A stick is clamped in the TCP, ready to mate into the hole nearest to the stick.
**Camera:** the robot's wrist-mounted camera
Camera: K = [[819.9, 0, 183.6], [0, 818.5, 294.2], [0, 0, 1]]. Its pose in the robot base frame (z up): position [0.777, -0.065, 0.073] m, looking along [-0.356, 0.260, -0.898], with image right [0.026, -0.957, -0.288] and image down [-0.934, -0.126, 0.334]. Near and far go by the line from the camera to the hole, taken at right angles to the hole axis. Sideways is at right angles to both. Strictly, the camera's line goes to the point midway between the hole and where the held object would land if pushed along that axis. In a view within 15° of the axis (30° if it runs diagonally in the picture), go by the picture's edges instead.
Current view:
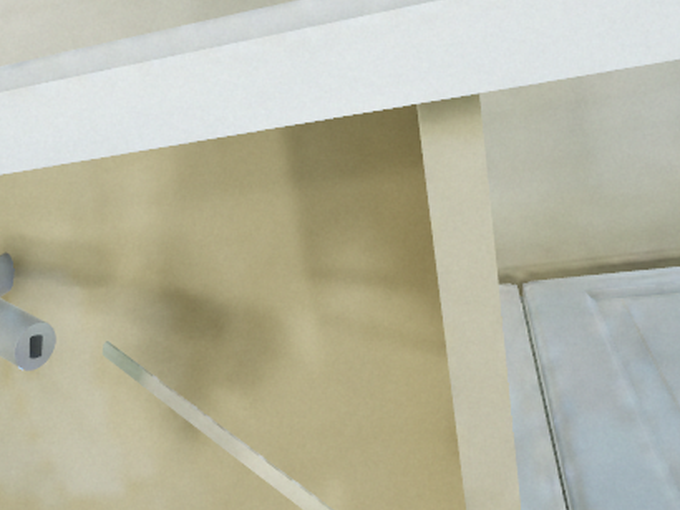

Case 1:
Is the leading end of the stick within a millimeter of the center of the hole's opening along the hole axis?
no
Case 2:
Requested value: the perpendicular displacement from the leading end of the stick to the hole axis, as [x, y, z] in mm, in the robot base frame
[-8.9, 2.4, 3.6]
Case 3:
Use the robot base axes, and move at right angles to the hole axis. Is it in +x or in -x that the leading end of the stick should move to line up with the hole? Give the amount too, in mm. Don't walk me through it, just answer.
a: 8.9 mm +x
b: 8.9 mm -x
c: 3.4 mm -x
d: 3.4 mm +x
b
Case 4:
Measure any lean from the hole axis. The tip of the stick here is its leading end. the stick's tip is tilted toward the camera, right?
no
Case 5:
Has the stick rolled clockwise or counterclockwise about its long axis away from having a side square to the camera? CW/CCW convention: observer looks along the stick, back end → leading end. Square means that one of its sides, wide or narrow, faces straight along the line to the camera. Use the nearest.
counterclockwise
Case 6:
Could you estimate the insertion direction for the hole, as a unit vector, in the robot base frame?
[0.07, 0.90, -0.42]
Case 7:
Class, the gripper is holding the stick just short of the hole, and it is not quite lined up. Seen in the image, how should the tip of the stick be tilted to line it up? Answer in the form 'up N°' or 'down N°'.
down 7°
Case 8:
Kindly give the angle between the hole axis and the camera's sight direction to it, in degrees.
46 degrees
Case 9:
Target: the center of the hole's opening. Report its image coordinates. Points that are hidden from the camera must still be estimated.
(35, 346)
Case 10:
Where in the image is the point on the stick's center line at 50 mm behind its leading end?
(222, 436)
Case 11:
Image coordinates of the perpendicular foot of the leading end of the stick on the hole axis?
(92, 378)
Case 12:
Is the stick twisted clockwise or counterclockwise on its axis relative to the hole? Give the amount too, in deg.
Unclear from this view: somewhere between 17 degrees clockwise and 18 degrees counterclockwise. A closer look or another angle would help.
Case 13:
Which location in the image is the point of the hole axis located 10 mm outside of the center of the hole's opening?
(56, 358)
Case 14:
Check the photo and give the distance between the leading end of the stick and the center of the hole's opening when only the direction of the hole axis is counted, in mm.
26.3 mm
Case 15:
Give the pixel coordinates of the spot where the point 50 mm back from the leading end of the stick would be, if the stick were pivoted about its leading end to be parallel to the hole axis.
(237, 417)
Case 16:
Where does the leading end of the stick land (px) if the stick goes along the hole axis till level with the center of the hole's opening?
(47, 317)
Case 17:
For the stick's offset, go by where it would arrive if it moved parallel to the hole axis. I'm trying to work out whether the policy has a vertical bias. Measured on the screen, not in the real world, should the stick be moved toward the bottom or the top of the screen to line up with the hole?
Bottom
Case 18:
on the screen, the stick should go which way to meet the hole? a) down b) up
a
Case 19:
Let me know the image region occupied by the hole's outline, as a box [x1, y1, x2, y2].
[29, 334, 42, 358]
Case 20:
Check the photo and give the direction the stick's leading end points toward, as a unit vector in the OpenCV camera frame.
[-0.66, -0.41, 0.63]
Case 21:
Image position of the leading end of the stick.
(104, 347)
